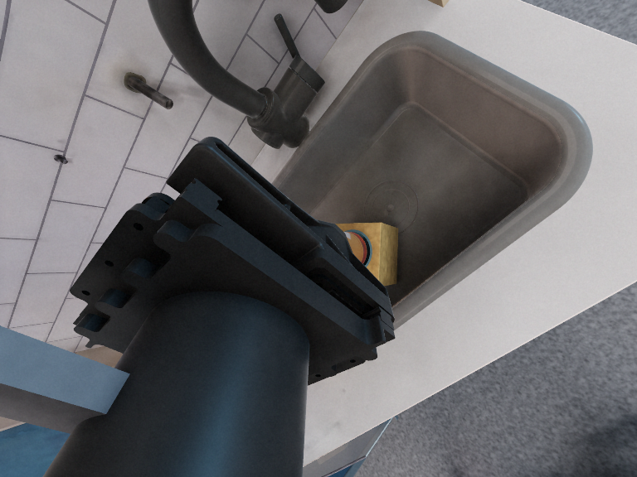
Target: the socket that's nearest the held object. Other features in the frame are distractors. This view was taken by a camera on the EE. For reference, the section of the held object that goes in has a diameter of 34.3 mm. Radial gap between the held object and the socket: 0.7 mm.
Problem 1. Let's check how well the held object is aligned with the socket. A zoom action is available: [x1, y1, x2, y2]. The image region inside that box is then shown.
[300, 180, 400, 280]
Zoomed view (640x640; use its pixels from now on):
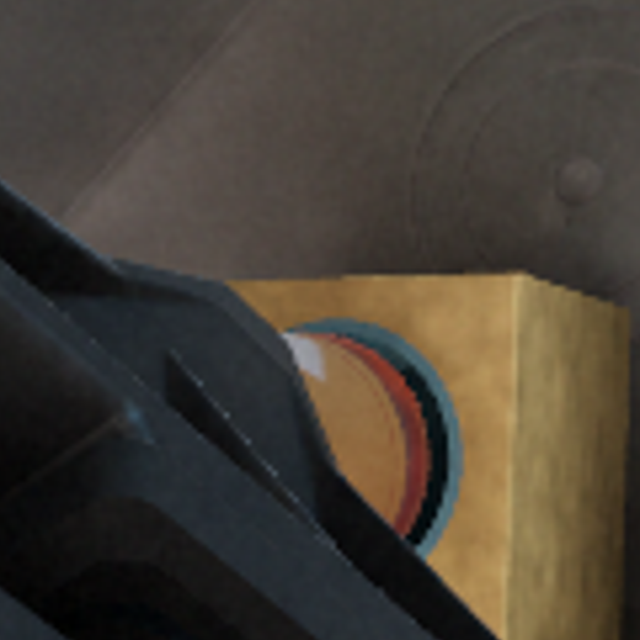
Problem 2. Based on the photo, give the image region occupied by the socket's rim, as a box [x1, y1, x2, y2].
[219, 332, 448, 587]
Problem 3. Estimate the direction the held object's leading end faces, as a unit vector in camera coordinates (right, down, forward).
[0.50, -0.01, 0.86]
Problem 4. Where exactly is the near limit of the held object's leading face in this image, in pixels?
[434, 465]
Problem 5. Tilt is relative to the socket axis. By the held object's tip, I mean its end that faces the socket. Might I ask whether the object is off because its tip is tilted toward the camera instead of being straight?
No
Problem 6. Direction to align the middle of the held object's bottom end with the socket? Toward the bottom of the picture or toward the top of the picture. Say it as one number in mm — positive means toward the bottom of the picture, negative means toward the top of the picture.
0
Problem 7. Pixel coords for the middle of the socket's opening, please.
[329, 459]
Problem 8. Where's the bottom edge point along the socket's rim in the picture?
[319, 587]
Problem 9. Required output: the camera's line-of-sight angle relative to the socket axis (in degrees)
27.7°
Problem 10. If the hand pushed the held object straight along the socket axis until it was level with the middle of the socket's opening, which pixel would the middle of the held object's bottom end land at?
[330, 458]
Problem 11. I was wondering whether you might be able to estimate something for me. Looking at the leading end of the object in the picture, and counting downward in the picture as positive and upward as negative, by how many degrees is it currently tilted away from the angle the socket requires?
-4.7°
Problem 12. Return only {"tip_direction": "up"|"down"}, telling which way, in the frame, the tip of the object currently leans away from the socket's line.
{"tip_direction": "up"}
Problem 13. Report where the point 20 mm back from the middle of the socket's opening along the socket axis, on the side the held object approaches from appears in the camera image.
[256, 453]
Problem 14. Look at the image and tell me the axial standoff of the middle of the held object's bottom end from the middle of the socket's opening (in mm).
4 mm
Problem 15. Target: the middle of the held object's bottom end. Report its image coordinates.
[314, 457]
